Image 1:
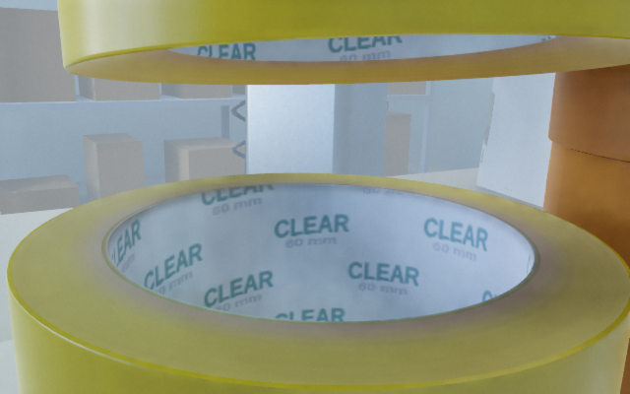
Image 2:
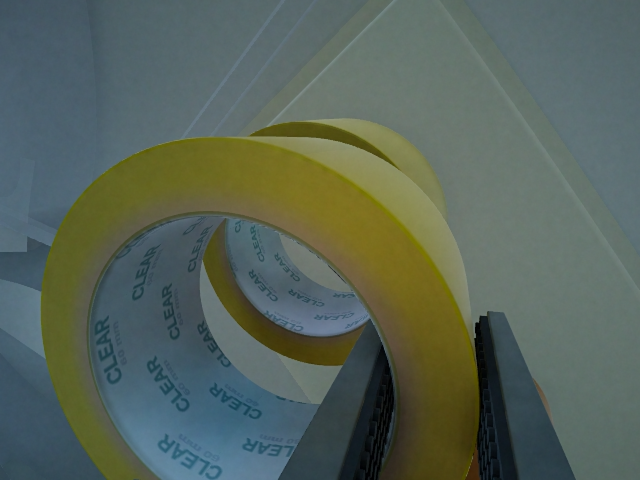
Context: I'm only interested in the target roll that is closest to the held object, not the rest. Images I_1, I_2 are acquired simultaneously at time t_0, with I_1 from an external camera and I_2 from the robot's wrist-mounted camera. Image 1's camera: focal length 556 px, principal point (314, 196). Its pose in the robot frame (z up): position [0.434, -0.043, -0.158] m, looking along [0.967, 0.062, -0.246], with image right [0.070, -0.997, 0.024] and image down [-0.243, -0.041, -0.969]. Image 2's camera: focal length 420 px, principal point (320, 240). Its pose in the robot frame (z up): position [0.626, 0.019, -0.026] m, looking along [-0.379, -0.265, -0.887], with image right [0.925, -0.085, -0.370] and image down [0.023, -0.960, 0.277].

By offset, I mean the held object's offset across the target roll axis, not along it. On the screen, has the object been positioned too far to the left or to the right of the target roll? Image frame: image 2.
It has been positioned too far to the right.
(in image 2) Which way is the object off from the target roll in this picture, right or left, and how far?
Right, 15 mm
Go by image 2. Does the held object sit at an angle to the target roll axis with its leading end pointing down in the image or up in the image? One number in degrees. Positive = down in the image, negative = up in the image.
+4
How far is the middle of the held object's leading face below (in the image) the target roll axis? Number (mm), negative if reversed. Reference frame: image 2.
+5
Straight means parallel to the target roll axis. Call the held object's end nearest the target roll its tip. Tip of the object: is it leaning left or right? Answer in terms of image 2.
Left.
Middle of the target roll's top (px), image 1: (320, 228)
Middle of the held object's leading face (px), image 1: (358, 71)
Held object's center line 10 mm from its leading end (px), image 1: (358, 24)
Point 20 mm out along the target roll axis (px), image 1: (323, 134)
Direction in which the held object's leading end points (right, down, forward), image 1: [0.02, 0.99, 0.15]
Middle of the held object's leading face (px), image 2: (304, 296)
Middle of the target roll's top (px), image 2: (303, 253)
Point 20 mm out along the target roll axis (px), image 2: (284, 267)
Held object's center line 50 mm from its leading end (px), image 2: (245, 361)
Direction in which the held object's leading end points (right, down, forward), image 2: [0.29, -0.23, 0.93]
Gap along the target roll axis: 32 mm
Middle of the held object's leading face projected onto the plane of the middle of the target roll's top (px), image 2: (333, 268)
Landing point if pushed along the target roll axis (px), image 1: (352, 212)
